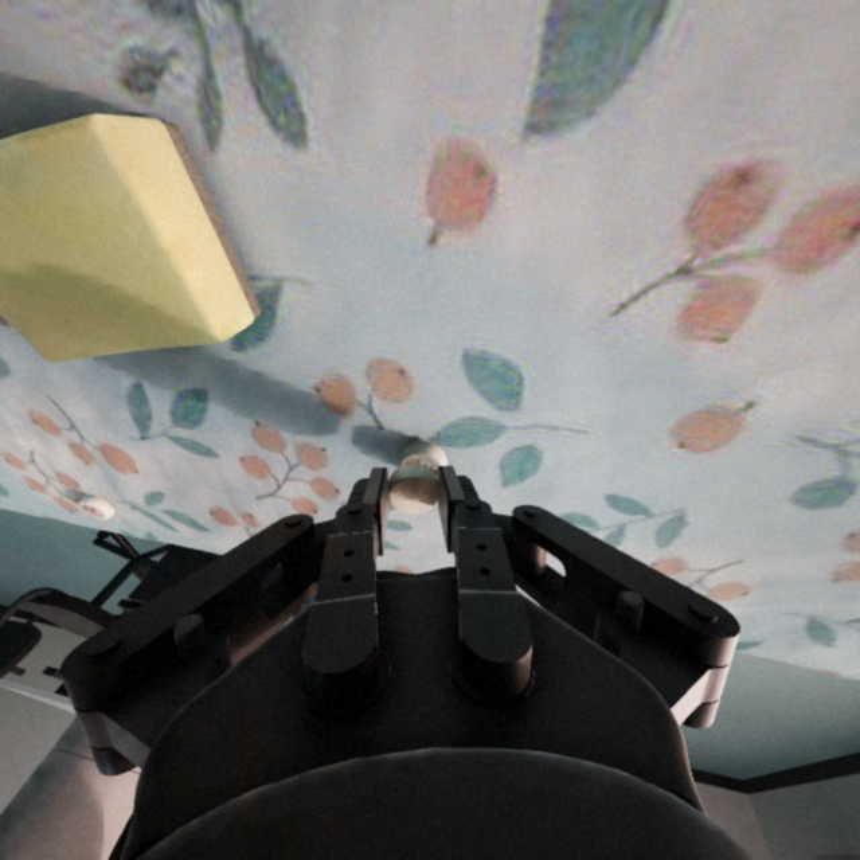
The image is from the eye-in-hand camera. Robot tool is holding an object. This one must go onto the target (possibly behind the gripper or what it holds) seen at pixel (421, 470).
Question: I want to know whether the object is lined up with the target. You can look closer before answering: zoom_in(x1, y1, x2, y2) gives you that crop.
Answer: zoom_in(340, 400, 480, 540)
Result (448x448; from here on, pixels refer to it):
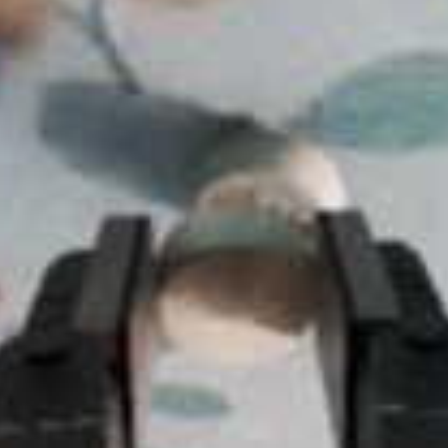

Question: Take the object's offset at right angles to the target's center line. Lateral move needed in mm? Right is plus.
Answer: 2.1 mm

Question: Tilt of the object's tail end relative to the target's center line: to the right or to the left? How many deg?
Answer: right, 12°

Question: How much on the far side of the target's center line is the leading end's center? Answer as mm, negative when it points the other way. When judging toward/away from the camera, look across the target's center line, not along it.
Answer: -1.3

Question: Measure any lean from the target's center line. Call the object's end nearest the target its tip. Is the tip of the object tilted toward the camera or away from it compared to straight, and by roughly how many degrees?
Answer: Away from the camera, 11°

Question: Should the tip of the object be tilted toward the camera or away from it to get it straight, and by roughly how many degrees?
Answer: Toward the camera, 11°
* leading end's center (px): (234, 263)
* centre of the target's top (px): (260, 224)
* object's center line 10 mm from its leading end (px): (235, 308)
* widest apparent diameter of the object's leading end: 158 px
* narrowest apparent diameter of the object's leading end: 122 px
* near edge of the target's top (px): (275, 173)
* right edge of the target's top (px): (331, 246)
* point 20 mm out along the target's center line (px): (231, 321)
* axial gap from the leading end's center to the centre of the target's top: 10.3 mm
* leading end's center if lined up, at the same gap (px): (246, 272)
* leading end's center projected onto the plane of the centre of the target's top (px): (249, 215)
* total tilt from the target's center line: 16°
